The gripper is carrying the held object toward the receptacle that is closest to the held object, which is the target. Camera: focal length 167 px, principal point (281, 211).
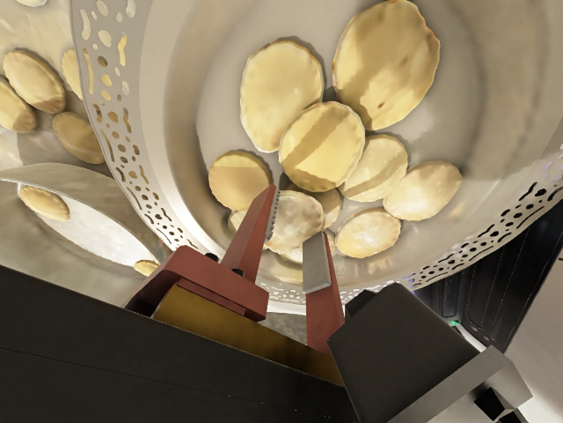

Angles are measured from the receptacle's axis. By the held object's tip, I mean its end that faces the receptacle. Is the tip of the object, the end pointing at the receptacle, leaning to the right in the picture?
No
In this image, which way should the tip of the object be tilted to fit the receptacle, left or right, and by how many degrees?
Right, 5.0 degrees
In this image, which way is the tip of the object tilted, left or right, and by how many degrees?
Left, 5.0 degrees
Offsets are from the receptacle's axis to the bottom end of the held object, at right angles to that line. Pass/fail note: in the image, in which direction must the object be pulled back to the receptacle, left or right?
Right
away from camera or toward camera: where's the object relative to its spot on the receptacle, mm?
away from camera, 26.6 mm
